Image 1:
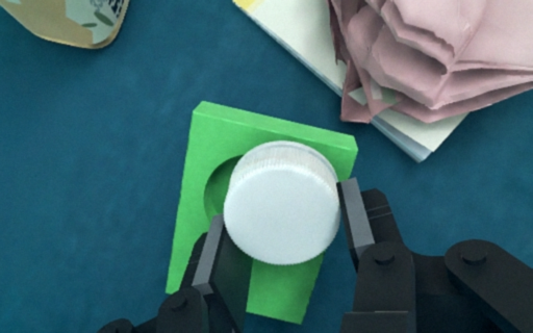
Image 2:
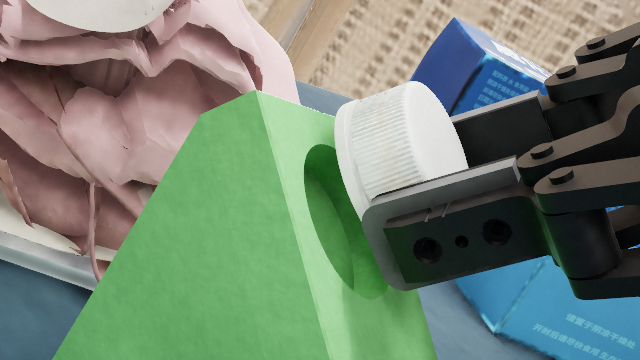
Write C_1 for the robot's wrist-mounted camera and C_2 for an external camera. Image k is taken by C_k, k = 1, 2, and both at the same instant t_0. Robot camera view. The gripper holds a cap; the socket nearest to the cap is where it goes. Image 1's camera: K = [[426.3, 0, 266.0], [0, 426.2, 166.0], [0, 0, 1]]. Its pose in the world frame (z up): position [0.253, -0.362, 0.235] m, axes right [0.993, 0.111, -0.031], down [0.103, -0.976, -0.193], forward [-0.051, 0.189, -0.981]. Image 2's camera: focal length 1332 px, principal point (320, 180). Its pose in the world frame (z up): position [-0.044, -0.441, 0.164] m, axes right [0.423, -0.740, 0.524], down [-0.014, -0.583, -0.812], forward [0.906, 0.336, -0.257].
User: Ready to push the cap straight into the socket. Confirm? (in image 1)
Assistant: Not yet. Tilt the cap's tail end 2° towards the camera, pivoting on its leading end. Shift the cap 9.0 mm left and 9.6 mm away from the camera. Then push it straight in.

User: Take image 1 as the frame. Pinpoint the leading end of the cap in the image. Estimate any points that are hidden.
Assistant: (283, 191)

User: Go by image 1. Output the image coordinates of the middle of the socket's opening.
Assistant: (255, 203)

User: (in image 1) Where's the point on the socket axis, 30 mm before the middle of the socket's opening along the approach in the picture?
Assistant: (244, 249)

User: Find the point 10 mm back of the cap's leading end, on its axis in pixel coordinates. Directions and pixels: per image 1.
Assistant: (282, 205)

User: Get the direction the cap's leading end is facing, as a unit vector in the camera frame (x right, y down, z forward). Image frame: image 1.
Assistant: [0.08, -0.42, 0.91]

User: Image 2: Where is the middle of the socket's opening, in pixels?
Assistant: (348, 221)

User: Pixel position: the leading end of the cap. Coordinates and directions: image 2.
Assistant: (372, 177)

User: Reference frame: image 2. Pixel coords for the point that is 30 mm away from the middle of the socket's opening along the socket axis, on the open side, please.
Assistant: (461, 176)

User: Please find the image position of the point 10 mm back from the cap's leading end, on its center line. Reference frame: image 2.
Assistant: (409, 163)

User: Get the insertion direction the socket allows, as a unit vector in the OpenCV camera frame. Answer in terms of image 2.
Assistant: [-0.85, 0.35, 0.40]

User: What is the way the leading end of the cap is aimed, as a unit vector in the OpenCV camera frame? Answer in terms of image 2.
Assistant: [-0.86, 0.32, 0.39]

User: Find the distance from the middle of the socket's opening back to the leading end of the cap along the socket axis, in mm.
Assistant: 5.6

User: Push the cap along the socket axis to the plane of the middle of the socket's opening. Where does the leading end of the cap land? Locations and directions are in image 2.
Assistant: (352, 185)

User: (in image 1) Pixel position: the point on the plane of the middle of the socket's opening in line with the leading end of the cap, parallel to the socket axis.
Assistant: (284, 184)
